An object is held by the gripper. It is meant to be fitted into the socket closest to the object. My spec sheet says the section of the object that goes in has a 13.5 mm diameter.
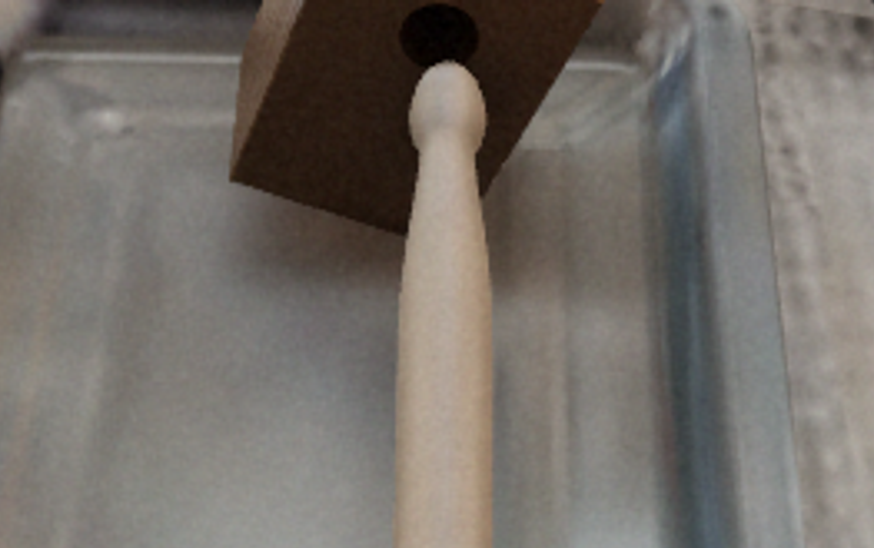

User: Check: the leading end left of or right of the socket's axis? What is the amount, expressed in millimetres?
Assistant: 1.7 mm right

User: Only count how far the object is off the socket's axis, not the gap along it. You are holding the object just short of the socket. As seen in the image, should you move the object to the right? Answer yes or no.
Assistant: No

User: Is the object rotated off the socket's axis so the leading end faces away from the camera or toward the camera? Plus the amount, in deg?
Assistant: 5 degrees toward

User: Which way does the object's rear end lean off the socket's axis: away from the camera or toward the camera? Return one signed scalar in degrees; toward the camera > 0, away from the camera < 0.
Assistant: -5

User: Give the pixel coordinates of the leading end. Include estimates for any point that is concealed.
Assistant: (448, 71)

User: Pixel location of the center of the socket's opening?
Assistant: (439, 37)

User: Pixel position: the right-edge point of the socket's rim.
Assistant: (479, 38)

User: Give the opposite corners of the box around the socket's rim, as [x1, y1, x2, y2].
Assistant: [399, 3, 479, 70]

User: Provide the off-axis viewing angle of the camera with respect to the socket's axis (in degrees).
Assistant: 39

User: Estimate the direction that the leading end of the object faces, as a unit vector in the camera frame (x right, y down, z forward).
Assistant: [0.00, -0.92, 0.39]

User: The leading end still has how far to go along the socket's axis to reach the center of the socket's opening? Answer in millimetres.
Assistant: 8.5 mm

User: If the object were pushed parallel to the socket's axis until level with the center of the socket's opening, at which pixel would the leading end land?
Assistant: (448, 39)

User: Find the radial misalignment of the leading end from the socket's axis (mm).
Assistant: 1.7
